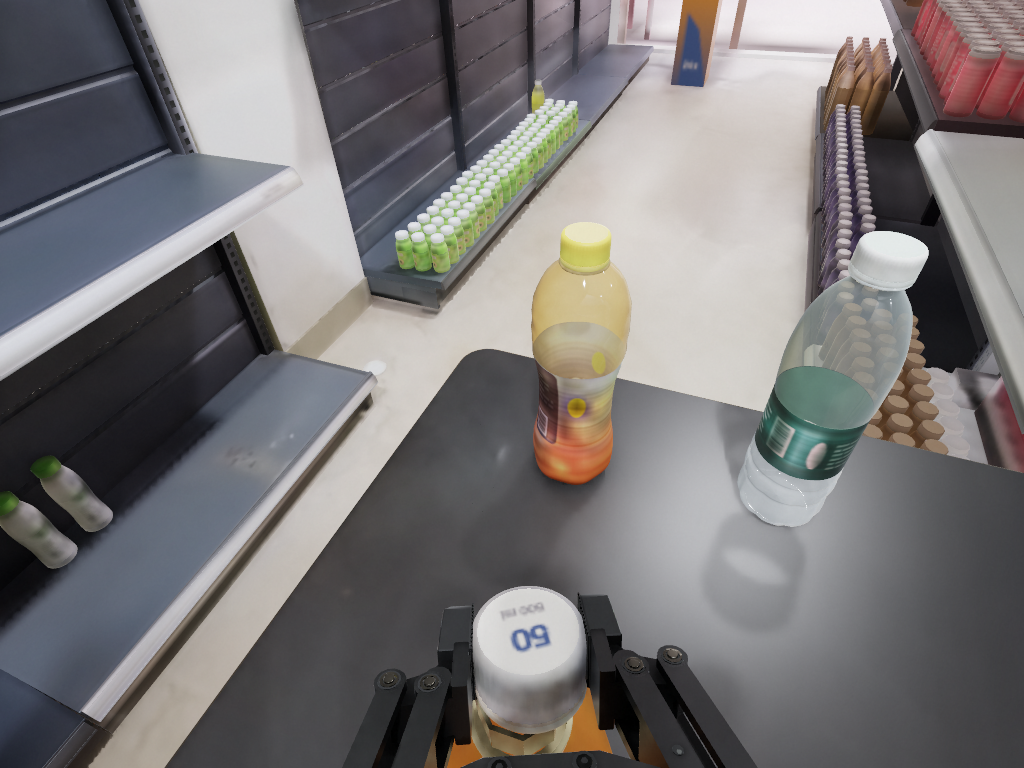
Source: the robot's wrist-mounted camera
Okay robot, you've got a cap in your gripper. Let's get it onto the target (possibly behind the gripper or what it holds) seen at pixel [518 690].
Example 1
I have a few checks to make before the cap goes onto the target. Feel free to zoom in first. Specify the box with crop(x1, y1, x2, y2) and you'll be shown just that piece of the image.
crop(410, 548, 630, 768)
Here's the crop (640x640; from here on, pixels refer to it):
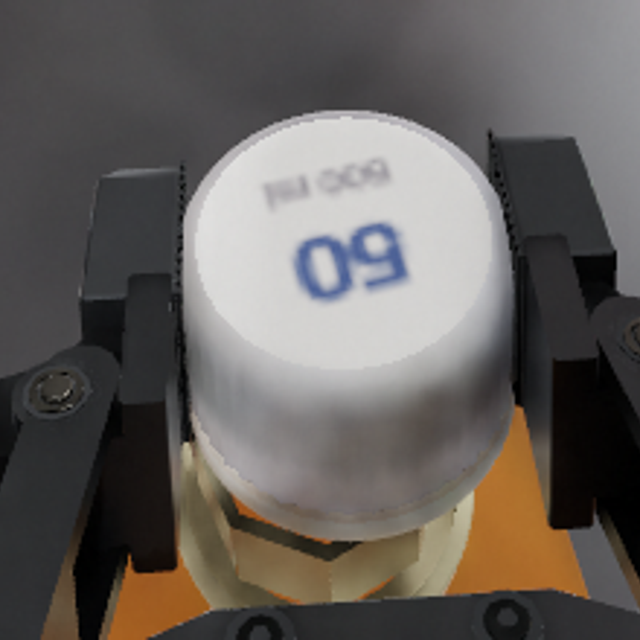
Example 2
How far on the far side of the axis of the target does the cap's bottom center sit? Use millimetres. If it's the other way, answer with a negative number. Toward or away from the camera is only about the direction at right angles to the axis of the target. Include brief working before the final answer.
Bottom at (350, 377), target at (316, 413)
Gap along the axis ≈ 8.3 mm
Pushed straight on, it lands at (351, 408)
Its miss has a component of 2.5 px away from the camera
Scale that way ≈ 10.53 px/mm
Offset = 2.5 / 10.53 = 0.2 mm
Answer: 0.2
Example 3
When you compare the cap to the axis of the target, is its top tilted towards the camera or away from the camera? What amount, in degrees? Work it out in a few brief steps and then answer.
Bottom at (350, 377)
20 mm back along its center line: (343, 238)
If it were straight, that would be at (348, 293)
The difference has a component of 57.8 px away from the camera
At about 11.0 px/mm, that's 57.8 / 11.0 = 5.3 mm
Its top leans asin(5.3 / 20) = 15° that way, so its bottom points towards the camera
Answer: Away, 15°
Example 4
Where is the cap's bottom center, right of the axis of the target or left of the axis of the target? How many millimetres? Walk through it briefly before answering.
Bottom at (350, 377), target at (316, 413)
Gap along the axis ≈ 8.3 mm
Pushed straight on, it lands at (351, 408)
Its miss has a component of 35.3 px right
Scale that way ≈ 9.78 px/mm
Offset = 35.3 / 9.78 = 3.6 mm
Answer: Right, 3.6 mm
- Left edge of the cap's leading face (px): (187, 386)
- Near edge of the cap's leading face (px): (360, 543)
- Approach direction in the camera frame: [0.03, 0.74, 0.68]
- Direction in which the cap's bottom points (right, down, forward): [0.05, 0.89, 0.46]
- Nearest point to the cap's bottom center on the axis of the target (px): (314, 382)
